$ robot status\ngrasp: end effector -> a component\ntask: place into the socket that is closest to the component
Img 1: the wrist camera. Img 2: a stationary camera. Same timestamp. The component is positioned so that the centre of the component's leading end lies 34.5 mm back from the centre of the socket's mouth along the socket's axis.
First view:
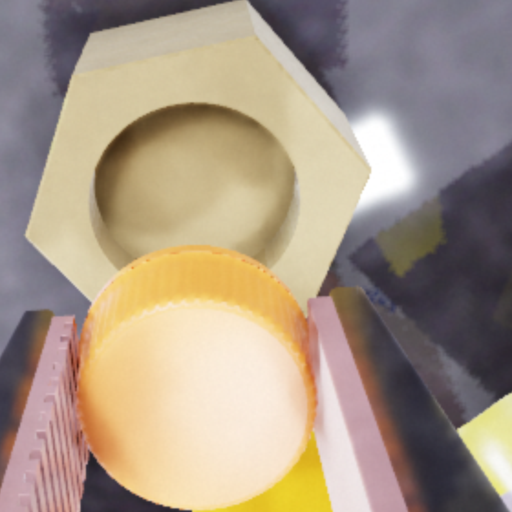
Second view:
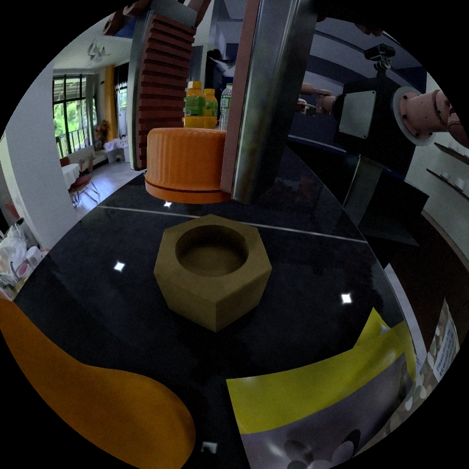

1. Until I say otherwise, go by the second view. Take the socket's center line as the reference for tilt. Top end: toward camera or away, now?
away
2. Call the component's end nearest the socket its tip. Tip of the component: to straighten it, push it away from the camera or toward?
Away
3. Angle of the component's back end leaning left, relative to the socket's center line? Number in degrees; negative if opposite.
-4
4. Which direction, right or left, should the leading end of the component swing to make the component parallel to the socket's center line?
Right
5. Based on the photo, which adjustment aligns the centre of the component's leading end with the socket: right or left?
Right
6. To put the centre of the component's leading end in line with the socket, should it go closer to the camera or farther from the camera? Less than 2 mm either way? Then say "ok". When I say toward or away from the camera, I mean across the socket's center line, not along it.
Farther
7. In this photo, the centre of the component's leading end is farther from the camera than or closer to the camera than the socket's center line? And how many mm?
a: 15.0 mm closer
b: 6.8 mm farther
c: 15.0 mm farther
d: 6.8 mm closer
d
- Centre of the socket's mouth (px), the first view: (193, 205)
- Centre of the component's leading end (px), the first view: (194, 353)
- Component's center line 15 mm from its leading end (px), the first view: (195, 401)
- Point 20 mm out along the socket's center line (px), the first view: (193, 253)
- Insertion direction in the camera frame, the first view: [0.10, -0.43, 0.90]
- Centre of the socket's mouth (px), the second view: (212, 246)
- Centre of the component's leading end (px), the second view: (195, 182)
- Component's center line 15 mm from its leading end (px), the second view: (199, 136)
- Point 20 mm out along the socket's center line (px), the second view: (212, 210)
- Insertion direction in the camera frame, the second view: [-0.08, 0.78, 0.62]
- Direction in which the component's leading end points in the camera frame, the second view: [-0.14, 0.82, 0.56]
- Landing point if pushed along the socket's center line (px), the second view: (199, 257)
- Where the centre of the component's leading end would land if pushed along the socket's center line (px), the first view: (193, 255)
